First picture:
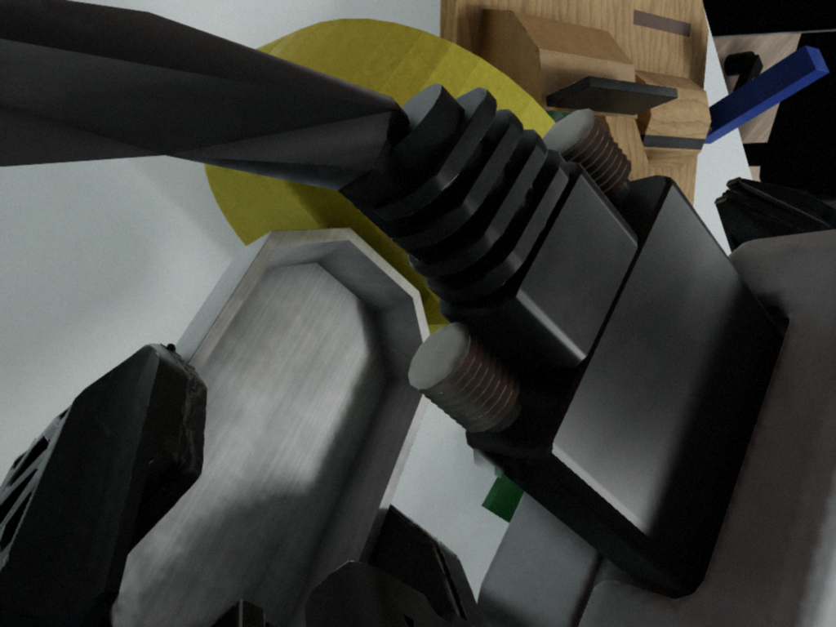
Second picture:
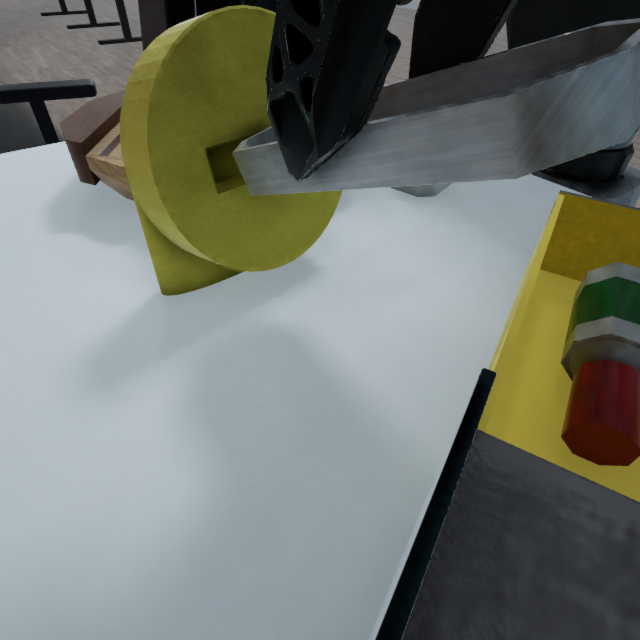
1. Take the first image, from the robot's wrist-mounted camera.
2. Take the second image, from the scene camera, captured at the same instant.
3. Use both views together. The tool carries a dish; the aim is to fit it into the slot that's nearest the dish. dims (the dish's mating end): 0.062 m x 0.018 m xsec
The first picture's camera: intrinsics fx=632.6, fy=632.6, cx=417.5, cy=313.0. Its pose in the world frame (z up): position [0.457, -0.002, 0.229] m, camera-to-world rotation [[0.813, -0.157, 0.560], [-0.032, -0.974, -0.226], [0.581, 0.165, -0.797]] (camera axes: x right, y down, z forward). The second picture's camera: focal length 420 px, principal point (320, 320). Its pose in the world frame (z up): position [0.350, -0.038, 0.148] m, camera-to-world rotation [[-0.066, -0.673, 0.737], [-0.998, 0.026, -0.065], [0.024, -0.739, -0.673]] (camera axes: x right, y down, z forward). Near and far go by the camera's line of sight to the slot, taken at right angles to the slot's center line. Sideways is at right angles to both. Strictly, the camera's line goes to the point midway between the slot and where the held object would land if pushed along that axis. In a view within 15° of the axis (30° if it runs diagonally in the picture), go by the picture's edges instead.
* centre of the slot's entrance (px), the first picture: (373, 257)
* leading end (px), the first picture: (366, 268)
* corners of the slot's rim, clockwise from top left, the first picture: (281, 184), (324, 170), (456, 324), (412, 325)
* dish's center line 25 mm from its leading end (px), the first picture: (331, 338)
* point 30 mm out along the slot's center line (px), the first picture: (323, 338)
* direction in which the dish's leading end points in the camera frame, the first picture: [0.33, -0.77, 0.54]
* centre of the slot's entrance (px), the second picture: (267, 153)
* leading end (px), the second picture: (271, 149)
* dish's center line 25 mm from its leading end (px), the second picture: (306, 143)
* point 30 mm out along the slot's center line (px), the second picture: (310, 155)
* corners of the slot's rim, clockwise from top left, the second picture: (204, 148), (311, 116), (317, 157), (217, 194)
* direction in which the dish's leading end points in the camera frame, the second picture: [-0.67, -0.18, 0.72]
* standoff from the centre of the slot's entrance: 5.8 mm
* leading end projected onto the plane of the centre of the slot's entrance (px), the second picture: (264, 149)
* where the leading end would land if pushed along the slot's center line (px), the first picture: (375, 253)
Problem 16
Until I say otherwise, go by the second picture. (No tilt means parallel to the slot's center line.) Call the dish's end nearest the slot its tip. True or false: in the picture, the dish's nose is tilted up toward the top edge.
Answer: False
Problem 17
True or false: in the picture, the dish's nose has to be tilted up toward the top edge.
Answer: True
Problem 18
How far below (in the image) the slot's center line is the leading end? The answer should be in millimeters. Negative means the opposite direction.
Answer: -1.7
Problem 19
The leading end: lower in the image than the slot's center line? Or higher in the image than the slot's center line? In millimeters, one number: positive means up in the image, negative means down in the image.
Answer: 1.7
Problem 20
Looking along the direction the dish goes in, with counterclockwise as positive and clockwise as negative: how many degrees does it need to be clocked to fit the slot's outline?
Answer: -8°
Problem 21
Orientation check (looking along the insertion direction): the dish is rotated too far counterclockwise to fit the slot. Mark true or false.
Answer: True
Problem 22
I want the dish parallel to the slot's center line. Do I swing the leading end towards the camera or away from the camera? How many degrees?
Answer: 1 degree towards
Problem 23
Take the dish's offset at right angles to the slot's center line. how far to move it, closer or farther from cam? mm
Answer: farther, 1.9 mm
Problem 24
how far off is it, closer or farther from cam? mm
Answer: closer, 1.9 mm
